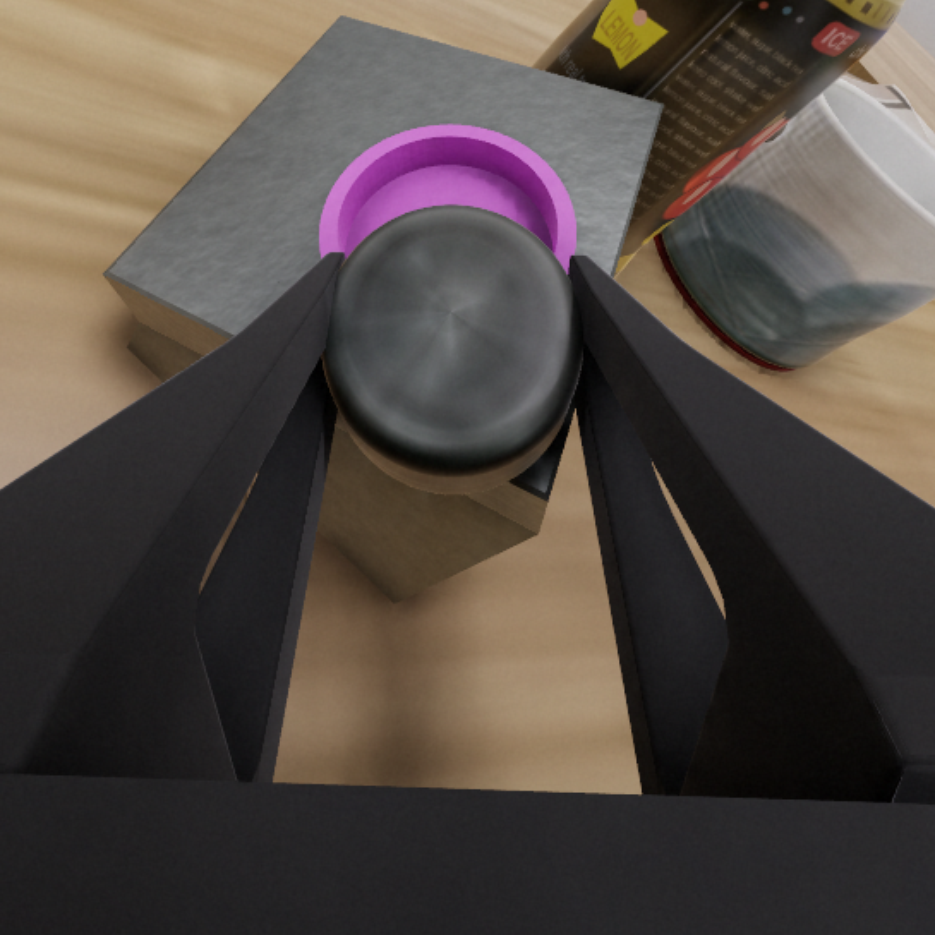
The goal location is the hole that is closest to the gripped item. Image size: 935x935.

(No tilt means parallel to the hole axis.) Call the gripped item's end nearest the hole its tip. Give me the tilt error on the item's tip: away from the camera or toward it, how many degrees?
Away from the camera, 4°

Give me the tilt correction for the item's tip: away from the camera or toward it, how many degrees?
Toward the camera, 4°

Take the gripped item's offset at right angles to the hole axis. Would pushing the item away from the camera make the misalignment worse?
No

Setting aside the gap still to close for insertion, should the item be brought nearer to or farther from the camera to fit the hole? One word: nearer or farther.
farther
